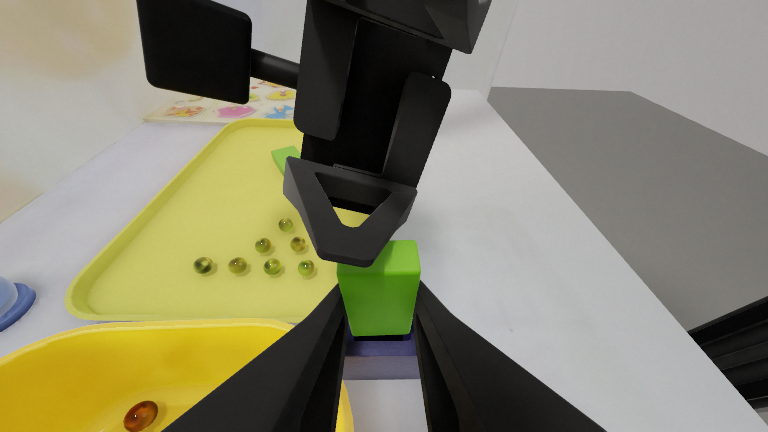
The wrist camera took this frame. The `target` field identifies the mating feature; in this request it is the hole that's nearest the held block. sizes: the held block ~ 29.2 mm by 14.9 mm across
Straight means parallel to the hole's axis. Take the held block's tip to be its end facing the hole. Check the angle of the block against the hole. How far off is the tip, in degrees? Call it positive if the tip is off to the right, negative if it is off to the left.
+3°
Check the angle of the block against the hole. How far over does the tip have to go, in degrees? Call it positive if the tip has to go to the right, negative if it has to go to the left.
-3°
